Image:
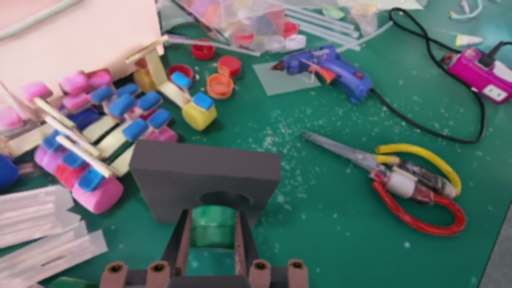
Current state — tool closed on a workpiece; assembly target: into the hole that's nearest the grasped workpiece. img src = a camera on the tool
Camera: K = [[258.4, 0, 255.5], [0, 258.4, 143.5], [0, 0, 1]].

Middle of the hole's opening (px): (224, 201)
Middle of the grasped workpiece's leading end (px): (215, 210)
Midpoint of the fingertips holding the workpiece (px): (213, 223)
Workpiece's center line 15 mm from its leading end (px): (212, 232)
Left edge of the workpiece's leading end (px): (192, 209)
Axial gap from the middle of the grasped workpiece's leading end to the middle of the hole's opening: 7.8 mm
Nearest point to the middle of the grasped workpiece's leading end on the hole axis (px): (224, 211)
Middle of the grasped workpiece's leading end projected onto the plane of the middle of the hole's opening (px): (216, 200)
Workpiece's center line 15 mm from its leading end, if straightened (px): (212, 231)
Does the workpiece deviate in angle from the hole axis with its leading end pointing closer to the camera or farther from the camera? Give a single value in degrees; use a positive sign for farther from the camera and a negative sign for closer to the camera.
-4
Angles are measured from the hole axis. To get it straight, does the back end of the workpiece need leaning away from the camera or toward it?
Toward the camera
